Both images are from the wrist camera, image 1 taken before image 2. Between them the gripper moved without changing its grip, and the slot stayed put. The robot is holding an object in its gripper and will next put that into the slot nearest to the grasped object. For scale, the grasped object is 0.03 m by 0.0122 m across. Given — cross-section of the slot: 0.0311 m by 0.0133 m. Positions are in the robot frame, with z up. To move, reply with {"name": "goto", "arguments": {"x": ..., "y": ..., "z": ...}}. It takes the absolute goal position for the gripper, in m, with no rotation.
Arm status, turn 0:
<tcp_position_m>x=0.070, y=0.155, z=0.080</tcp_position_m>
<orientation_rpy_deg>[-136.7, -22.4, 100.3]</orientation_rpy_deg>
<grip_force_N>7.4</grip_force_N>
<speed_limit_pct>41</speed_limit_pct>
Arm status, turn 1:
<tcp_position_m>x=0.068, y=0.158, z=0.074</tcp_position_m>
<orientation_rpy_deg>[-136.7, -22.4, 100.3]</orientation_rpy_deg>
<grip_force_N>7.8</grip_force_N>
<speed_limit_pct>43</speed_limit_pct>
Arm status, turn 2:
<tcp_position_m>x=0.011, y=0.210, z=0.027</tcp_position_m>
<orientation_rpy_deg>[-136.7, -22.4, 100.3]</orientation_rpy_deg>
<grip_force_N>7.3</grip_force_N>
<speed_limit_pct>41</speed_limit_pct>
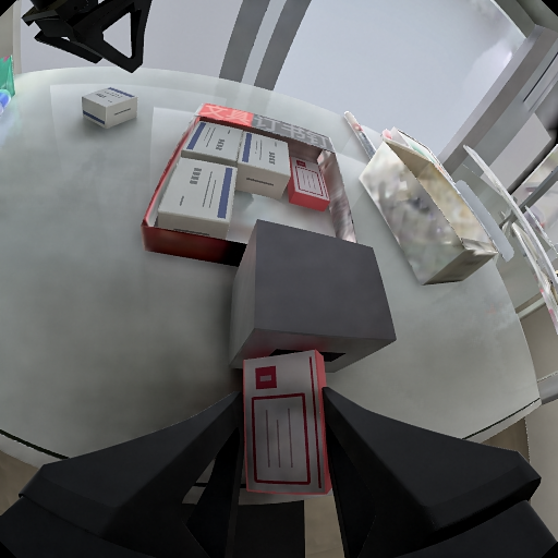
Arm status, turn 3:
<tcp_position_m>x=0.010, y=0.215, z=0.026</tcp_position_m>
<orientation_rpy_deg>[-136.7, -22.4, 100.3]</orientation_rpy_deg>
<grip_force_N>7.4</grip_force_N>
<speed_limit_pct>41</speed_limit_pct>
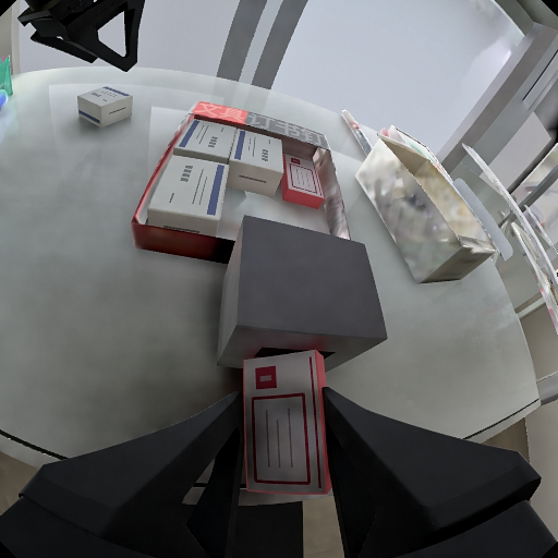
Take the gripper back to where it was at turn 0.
{"name": "goto", "arguments": {"x": 0.070, "y": 0.155, "z": 0.080}}

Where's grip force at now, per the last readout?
7.4 N
